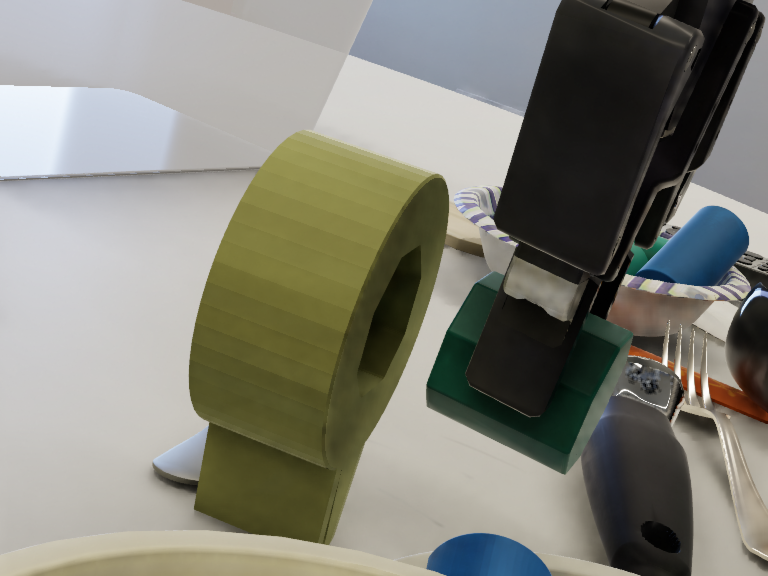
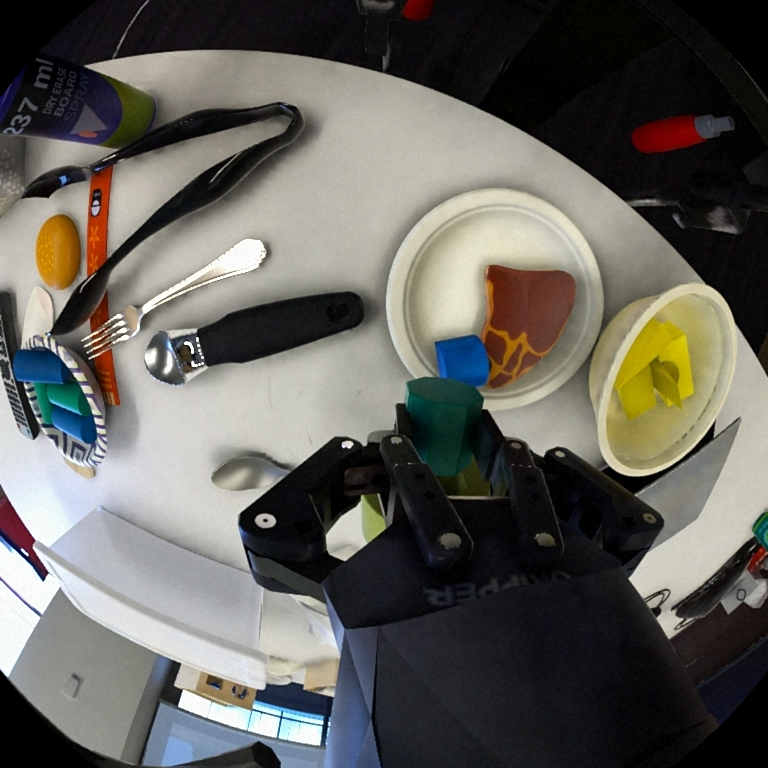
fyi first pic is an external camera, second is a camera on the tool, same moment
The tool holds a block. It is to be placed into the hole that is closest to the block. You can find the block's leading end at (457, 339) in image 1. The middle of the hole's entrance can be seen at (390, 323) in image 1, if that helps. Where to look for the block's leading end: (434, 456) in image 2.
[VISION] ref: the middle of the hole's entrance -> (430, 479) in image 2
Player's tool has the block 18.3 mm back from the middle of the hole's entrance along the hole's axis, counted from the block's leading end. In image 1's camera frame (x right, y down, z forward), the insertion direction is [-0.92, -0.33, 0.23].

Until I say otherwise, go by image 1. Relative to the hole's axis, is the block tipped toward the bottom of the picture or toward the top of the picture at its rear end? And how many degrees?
down, 5°
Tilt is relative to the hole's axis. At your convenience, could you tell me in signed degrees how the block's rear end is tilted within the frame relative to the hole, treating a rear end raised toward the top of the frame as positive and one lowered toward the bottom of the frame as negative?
-5°
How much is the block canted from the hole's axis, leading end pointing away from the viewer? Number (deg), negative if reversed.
1
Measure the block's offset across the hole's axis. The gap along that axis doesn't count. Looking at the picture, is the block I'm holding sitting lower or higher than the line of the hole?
higher
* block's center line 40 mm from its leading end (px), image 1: (598, 406)
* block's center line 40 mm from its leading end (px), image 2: (445, 388)
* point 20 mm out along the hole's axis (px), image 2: (434, 451)
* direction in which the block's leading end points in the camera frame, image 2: [-0.07, 0.93, 0.35]
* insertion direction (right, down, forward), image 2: [-0.03, 0.91, 0.42]
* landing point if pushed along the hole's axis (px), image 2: (430, 481)
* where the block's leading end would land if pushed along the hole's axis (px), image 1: (392, 315)
